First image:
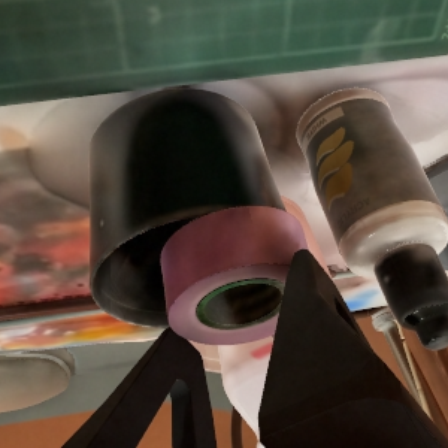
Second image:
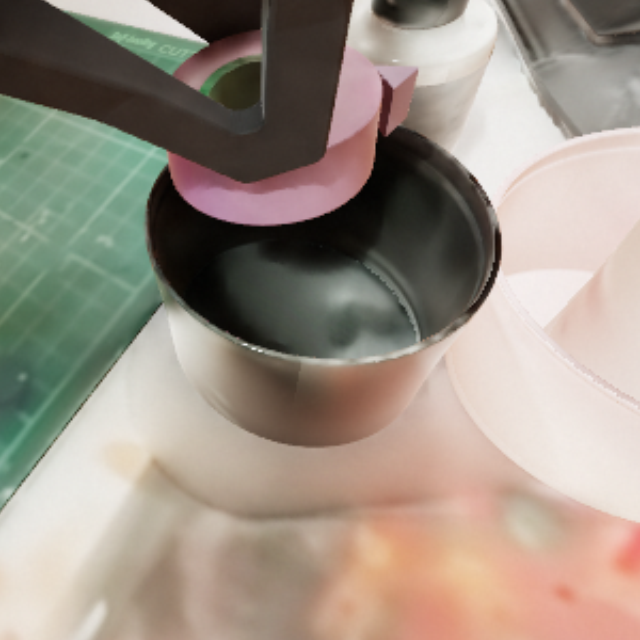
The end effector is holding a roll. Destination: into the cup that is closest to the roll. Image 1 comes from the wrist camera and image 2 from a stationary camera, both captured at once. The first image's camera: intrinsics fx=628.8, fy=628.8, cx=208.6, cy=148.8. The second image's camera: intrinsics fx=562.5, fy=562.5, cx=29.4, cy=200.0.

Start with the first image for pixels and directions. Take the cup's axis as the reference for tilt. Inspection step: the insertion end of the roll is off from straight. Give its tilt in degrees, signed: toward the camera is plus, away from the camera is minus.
-2°
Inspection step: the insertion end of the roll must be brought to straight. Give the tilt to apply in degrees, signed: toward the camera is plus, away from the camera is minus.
2°
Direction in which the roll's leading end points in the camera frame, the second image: [0.30, 0.64, 0.71]
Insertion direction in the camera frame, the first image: [-0.17, -0.73, 0.66]
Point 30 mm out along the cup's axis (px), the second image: (317, 104)
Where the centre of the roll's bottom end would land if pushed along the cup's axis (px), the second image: (263, 157)
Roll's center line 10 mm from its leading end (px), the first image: (240, 280)
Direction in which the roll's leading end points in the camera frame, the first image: [-0.17, -0.71, 0.68]
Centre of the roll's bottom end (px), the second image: (263, 153)
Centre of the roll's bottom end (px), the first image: (233, 250)
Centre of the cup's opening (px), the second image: (303, 214)
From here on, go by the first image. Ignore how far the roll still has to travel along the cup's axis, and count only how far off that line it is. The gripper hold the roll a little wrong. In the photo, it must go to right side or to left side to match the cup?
Left side
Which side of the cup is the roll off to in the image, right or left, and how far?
Right, 12.0 mm
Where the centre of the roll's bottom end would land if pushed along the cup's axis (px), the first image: (232, 246)
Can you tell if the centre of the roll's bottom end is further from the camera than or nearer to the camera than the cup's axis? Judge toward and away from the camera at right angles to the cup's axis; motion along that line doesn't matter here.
Nearer
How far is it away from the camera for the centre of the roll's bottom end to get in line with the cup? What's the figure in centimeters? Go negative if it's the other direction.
+1.30
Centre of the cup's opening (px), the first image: (197, 277)
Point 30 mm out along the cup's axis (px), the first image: (214, 372)
